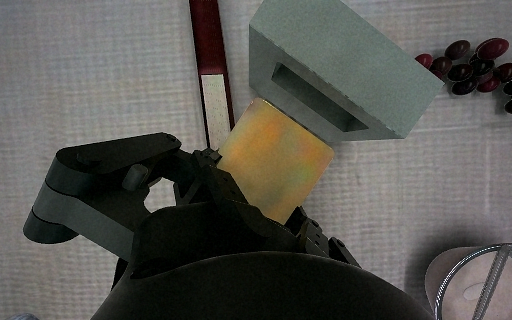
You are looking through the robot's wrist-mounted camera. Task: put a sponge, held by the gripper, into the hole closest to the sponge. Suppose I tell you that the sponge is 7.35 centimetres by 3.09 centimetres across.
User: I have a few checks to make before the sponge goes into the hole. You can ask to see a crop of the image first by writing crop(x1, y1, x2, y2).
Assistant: crop(200, 0, 420, 220)
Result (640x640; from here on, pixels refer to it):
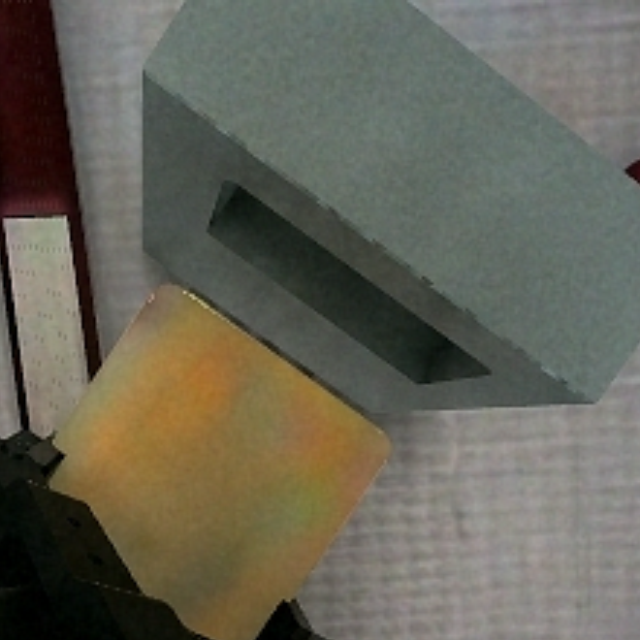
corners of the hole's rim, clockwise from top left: [225, 175], [496, 374], [418, 385], [206, 232]
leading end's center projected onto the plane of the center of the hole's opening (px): [319, 294]
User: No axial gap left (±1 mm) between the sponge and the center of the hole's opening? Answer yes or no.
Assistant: no
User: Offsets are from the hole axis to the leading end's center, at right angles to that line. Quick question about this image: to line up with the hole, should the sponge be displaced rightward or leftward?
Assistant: It should be displaced rightward.
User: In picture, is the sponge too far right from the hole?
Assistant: No
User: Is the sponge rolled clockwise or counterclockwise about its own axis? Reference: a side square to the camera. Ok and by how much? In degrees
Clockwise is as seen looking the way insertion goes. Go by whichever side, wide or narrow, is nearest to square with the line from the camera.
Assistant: clockwise, 10°
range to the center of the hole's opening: 15.2 cm
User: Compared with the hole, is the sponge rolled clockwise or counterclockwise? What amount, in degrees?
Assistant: clockwise, 2°
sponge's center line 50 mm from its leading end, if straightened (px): [168, 515]
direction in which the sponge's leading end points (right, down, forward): [0.56, -0.83, -0.03]
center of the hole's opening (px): [336, 295]
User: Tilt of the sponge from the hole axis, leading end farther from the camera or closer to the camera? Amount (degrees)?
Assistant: farther, 1°
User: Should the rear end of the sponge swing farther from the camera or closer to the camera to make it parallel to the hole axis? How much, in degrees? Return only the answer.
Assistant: farther, 1°
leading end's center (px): [271, 365]
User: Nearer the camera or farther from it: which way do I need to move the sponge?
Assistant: Nearer the camera.
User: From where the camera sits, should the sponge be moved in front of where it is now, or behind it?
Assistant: in front
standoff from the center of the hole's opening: 23.3 mm
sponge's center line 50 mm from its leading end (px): [169, 515]
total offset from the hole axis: 6.3 mm
